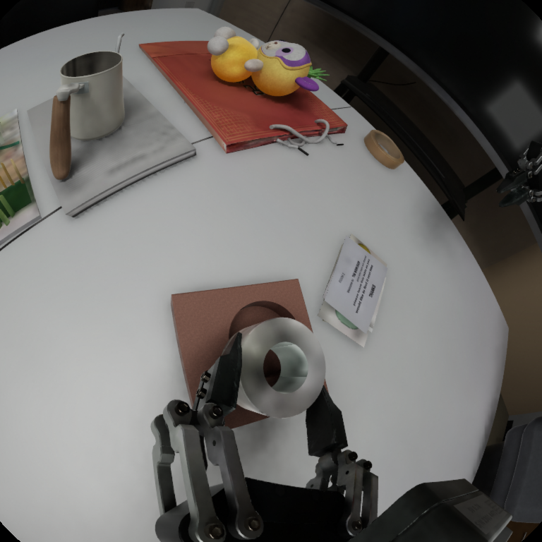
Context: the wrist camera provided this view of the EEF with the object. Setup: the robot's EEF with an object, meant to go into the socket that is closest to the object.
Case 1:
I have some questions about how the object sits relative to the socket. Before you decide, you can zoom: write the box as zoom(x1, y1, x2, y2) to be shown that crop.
zoom(150, 280, 360, 490)
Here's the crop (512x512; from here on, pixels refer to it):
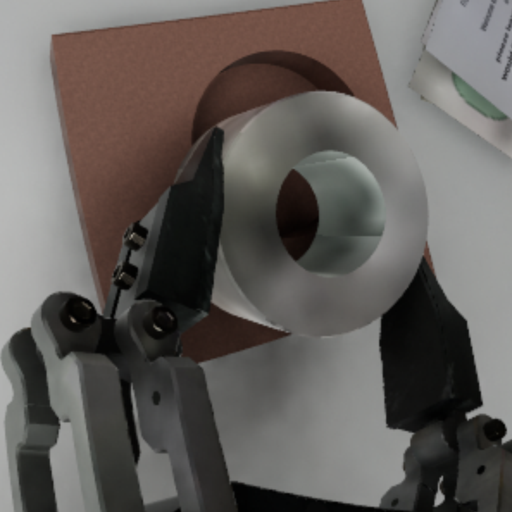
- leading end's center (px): (272, 215)
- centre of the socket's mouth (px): (285, 142)
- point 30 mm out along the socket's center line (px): (323, 130)
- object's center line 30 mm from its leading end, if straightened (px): (315, 213)
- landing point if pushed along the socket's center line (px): (245, 216)
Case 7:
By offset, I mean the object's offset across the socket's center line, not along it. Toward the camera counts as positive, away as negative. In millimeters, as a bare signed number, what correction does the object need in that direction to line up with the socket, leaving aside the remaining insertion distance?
-19
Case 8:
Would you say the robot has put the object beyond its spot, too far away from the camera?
No
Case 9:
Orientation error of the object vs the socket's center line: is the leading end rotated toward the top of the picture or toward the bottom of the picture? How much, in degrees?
up, 2°
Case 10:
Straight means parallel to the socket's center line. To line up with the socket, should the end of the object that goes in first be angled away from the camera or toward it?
away
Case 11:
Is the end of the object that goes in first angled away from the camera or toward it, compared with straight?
toward
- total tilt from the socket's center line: 7°
